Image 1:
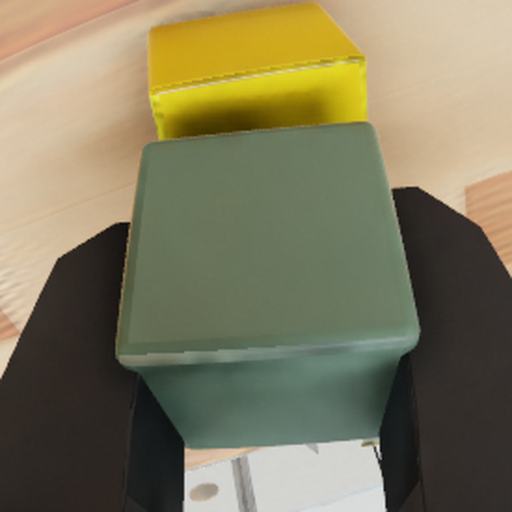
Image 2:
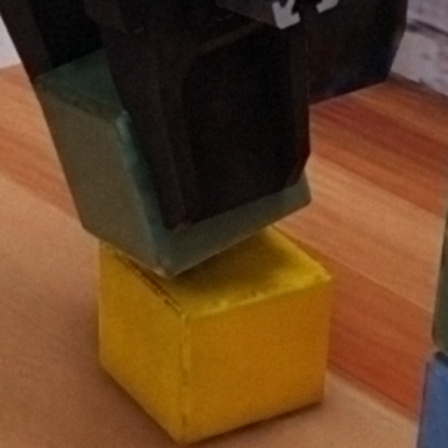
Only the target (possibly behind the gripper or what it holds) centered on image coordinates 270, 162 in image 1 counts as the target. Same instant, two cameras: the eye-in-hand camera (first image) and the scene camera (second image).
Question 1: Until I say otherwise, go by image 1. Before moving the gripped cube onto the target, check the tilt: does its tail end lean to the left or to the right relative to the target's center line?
left

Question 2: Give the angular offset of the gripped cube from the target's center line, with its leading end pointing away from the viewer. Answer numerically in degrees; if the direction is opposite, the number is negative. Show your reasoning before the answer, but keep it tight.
Leading end at (268, 205)
20 mm back along its center line: (273, 336)
If it were straight, that would be at (299, 309)
The difference has a component of 22.8 px away from the viewer
At about 5.81 px/mm, that's 22.8 / 5.81 = 3.9 mm
Its tail end leans asin(3.9 / 20) = 11° that way, so its leading end points toward the viewer
Final answer: -11

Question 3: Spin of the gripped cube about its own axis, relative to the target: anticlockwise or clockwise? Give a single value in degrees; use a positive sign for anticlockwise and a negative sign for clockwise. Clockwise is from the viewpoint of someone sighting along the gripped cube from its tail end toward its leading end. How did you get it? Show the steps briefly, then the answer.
Across its leading end, its midline runs from (166, 214) to (372, 195)
Matched to the target, that would run from (165, 212) to (372, 198)
So it's rolled about 2° anticlockwise
Final answer: +2

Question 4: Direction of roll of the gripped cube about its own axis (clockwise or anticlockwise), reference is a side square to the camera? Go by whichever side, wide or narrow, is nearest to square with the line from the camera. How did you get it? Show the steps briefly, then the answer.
Across its leading end, its midline runs from (166, 214) to (372, 195)
Square to the camera, that would run from (165, 209) to (371, 201)
So it's rolled about 4° anticlockwise
Final answer: anticlockwise

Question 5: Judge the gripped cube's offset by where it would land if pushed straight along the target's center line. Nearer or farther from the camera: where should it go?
nearer

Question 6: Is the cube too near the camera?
No

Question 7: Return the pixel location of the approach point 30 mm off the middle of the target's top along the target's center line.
(321, 314)

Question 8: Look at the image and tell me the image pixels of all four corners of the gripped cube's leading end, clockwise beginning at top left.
(138, 137), (375, 113), (368, 258), (188, 273)

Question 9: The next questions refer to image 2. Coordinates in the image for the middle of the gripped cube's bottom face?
(198, 219)

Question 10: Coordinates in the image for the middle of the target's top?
(215, 253)

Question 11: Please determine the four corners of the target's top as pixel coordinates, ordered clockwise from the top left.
(94, 234), (243, 198), (338, 272), (184, 315)

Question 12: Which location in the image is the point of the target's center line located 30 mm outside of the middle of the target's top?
(221, 89)

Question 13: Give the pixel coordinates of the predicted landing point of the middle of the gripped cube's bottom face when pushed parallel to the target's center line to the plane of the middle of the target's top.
(197, 252)

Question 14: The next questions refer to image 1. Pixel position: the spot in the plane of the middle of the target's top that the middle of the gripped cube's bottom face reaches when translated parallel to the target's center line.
(260, 179)

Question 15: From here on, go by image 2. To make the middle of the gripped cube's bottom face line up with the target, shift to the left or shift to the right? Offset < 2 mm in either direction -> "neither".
right
